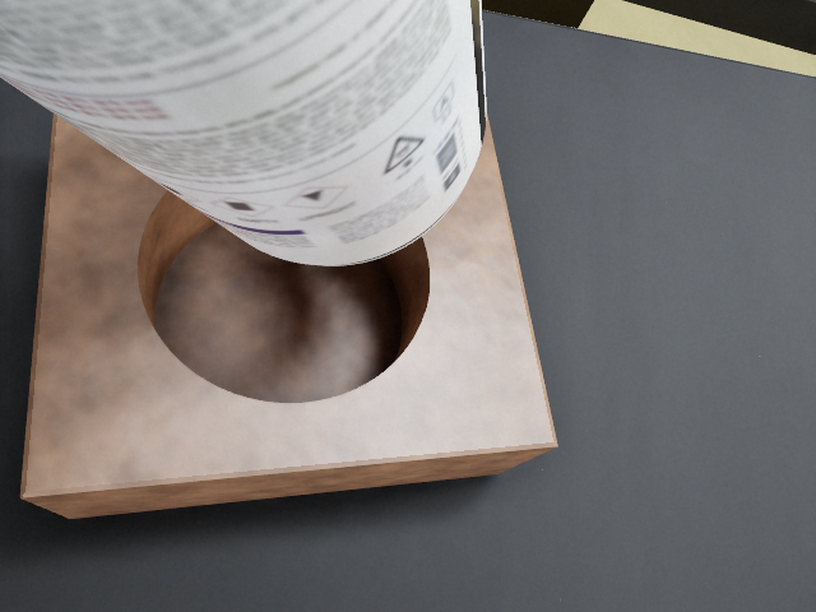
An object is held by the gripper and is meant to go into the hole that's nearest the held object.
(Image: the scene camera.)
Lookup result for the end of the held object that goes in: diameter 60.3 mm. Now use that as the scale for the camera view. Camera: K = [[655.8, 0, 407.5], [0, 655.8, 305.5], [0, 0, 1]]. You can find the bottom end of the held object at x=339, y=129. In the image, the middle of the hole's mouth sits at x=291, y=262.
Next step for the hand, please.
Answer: Tilt the object's rear end 19.1 deg right and 17.0 deg to the far side, pivoting on its bottom. Move the object 4.8 mm left and 23.7 mm to the near side. Then guide it straight in.
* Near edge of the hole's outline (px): x=264, y=401
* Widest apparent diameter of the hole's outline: 293 px
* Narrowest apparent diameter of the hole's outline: 257 px
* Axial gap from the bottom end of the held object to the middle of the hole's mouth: 17.4 mm
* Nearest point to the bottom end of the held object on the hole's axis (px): x=297, y=222
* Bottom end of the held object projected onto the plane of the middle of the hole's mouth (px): x=330, y=176
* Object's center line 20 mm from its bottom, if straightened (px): x=354, y=58
